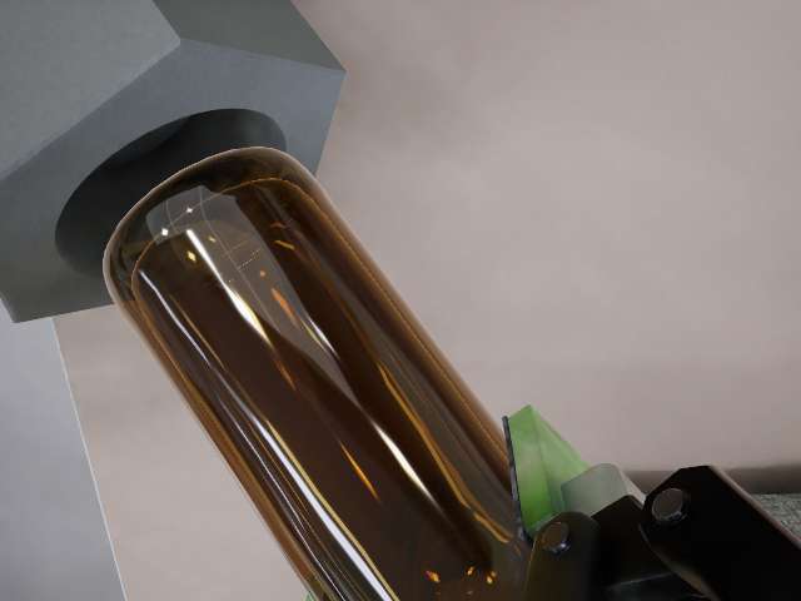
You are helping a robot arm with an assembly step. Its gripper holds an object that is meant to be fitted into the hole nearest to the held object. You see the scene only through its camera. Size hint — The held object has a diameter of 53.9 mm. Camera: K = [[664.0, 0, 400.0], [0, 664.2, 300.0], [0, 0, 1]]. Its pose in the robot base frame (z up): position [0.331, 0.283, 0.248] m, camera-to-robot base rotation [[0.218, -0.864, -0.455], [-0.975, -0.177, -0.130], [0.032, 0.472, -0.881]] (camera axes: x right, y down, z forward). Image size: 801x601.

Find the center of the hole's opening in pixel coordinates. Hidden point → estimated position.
[180, 200]

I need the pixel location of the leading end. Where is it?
[200, 214]

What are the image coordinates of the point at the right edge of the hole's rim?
[285, 136]

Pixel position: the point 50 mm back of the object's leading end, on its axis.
[321, 385]

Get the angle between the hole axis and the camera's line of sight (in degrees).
61°

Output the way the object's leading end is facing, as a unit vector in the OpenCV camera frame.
[-0.59, -0.79, 0.16]

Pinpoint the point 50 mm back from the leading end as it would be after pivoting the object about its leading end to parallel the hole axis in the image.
[318, 386]

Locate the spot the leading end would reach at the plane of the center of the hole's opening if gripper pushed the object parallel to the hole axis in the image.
[194, 206]

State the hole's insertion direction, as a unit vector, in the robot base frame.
[0.46, 0.68, -0.57]

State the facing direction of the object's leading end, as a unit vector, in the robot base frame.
[0.48, 0.70, -0.53]

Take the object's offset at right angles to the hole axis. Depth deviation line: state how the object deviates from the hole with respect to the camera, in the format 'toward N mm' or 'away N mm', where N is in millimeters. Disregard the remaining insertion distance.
away 6.0 mm

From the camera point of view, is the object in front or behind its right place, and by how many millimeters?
Behind, 6.0 mm

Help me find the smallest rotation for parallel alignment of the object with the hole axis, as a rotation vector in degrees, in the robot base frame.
[-2, 1, 0]

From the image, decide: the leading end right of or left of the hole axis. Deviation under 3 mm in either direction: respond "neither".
neither

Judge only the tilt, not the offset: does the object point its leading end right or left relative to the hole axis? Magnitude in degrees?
left, 1°

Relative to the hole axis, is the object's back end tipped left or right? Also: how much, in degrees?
right, 1°

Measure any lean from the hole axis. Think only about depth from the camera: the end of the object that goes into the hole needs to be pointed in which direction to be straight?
Away from the camera

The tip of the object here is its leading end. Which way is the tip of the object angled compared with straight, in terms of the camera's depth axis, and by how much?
Toward the camera, 2°
